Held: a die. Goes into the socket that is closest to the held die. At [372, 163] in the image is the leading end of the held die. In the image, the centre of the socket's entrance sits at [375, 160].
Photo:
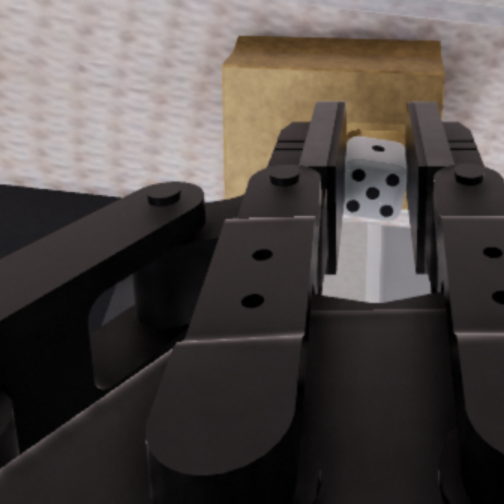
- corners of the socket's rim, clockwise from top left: [344, 129], [409, 131], [406, 190], [342, 188]
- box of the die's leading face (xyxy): [339, 132, 407, 194]
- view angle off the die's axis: 26 deg
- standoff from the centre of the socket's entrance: 14 mm
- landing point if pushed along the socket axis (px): [374, 141]
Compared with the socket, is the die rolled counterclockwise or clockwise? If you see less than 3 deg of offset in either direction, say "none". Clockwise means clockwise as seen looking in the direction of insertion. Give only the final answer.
clockwise
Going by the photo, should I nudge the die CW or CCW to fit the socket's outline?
Nudge it 8° CCW.
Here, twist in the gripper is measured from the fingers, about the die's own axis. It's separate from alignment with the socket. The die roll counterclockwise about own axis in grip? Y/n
no
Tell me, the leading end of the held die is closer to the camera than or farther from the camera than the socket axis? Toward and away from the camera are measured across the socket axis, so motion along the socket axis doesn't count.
closer
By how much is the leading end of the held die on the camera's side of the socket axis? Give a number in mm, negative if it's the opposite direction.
5
